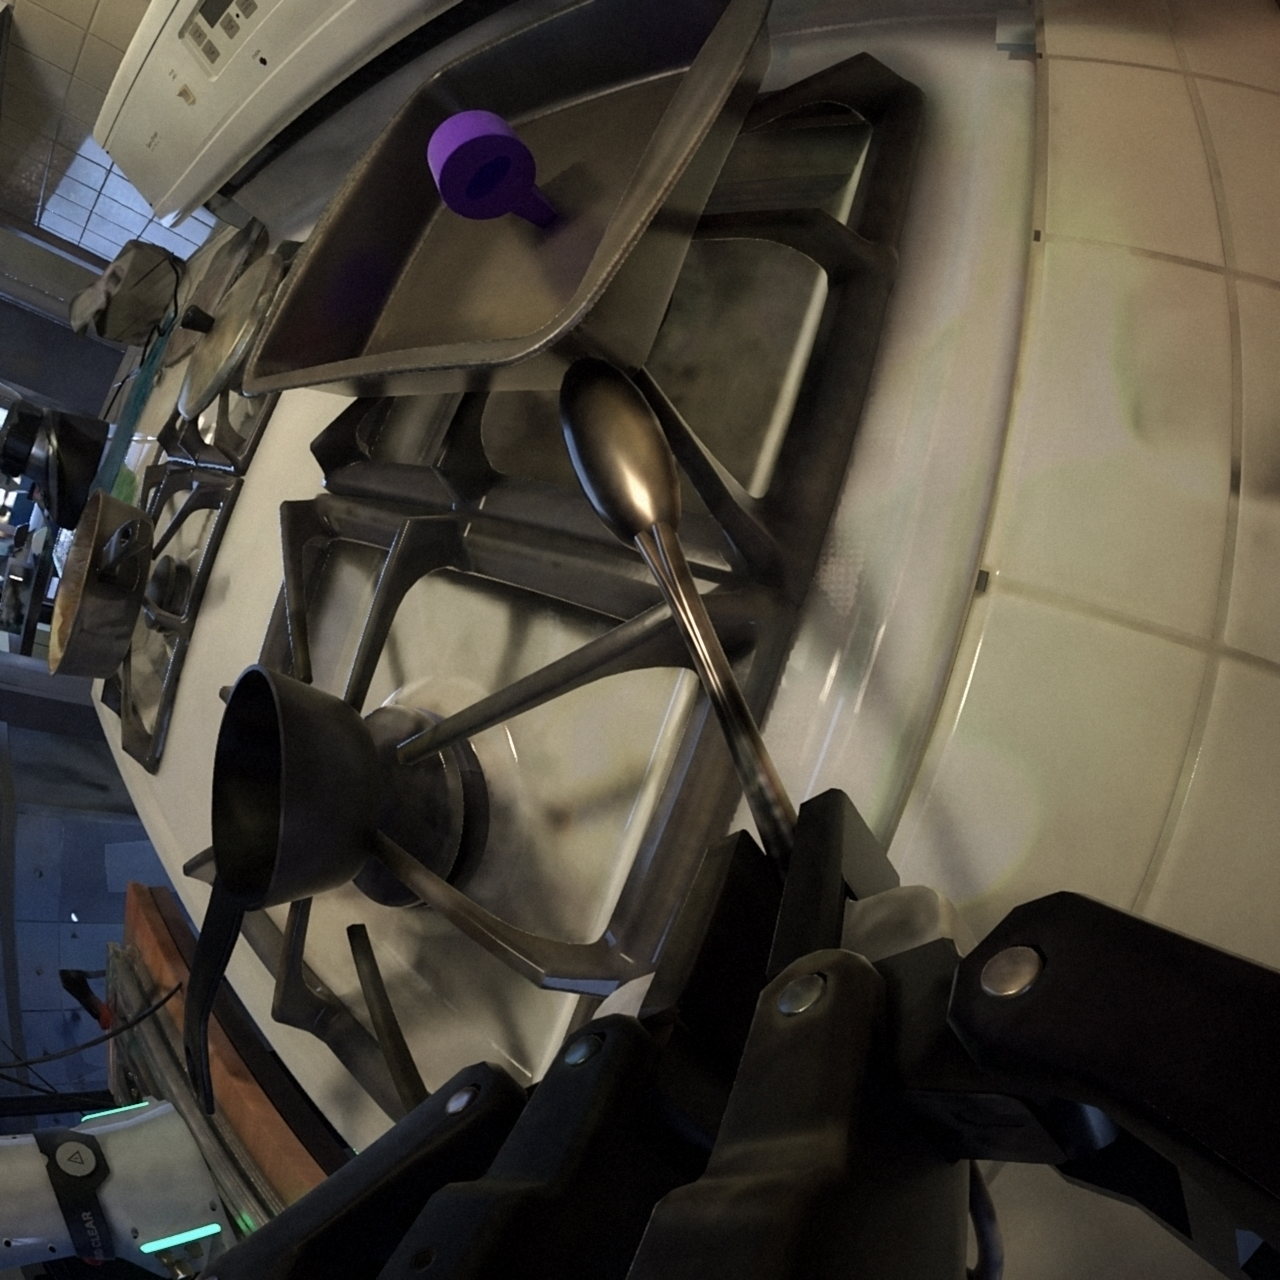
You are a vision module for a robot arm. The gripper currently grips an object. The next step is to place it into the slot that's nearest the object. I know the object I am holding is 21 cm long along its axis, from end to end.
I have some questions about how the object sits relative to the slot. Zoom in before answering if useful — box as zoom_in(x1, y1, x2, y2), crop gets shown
zoom_in(250, 50, 930, 730)
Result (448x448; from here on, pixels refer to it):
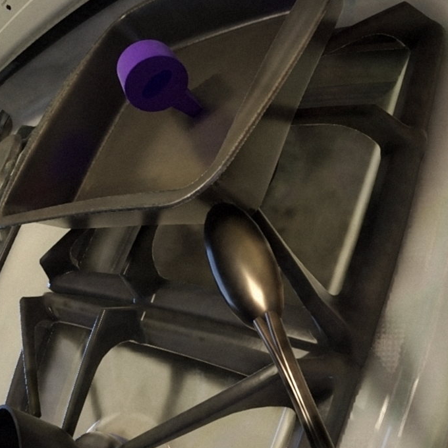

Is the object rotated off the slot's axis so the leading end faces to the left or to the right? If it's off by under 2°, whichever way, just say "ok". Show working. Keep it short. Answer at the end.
Leading end at (213, 206)
50 mm back along its center line: (262, 306)
If it were straight, that would be at (263, 306)
The difference has a component of 0.5 px to the left
At about 3.39 px/mm, that's 0.5 / 3.39 = 0.1 mm
Its tail end leans asin(0.1 / 50) = 0° that way
Answer: ok

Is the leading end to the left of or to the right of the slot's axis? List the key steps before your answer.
Leading end at (213, 206), slot at (156, 84)
Gap along the axis ≈ 124.3 mm
Pushed straight in, it lands at (151, 87)
Its miss has a component of 5.7 px to the left
Scale that way ≈ 1.76 px/mm
Offset = 5.7 / 1.76 = 3.2 mm
Answer: Left

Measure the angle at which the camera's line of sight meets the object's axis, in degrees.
41°

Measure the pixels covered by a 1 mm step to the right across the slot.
1.8

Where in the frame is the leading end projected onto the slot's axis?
(221, 201)
